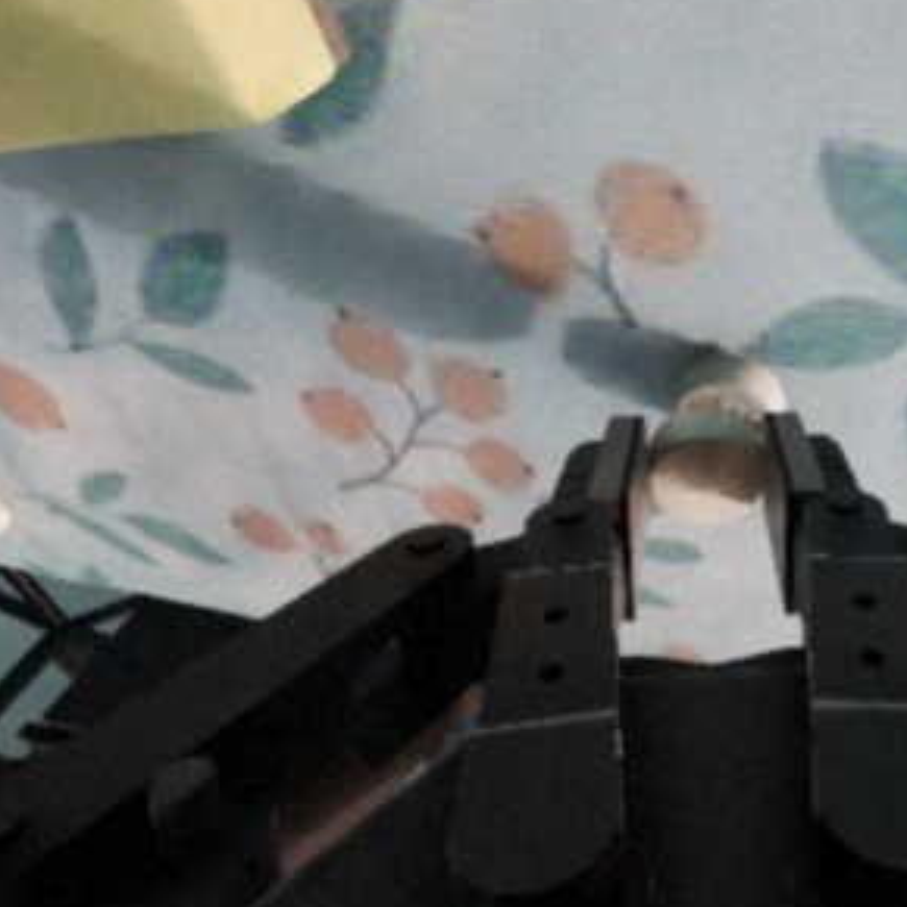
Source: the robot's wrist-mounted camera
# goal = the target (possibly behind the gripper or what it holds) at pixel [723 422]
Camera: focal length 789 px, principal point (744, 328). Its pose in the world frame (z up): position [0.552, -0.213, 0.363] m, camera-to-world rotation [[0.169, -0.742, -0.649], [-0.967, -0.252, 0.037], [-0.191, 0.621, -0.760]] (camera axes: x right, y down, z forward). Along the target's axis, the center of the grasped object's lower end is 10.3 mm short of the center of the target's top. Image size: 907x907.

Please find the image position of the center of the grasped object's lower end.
(705, 450)

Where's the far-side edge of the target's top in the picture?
(713, 456)

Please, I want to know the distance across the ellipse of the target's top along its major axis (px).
108 px

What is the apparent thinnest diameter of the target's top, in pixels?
73 px

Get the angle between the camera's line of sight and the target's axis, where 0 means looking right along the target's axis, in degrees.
47°

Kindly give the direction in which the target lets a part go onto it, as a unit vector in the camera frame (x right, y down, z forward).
[0.19, -0.62, 0.76]

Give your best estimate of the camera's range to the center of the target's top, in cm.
17.5 cm

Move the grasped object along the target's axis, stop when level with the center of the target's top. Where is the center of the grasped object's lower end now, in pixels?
(715, 416)

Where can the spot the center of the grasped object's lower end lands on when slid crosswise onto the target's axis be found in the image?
(713, 457)

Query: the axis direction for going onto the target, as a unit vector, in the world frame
[0.00, 0.00, -1.00]

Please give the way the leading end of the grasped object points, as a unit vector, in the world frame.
[-0.18, 0.22, -0.96]

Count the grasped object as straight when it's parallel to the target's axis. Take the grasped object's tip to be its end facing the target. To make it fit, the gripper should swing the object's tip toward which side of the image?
Right

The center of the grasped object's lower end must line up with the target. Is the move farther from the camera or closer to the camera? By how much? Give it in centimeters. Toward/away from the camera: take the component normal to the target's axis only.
farther, 0.1 cm

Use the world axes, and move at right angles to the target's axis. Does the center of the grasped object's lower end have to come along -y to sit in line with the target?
yes

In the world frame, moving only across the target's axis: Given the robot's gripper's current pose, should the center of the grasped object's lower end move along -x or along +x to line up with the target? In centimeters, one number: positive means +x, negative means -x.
-0.1

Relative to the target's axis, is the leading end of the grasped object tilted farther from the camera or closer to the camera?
farther

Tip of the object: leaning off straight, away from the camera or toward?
Away
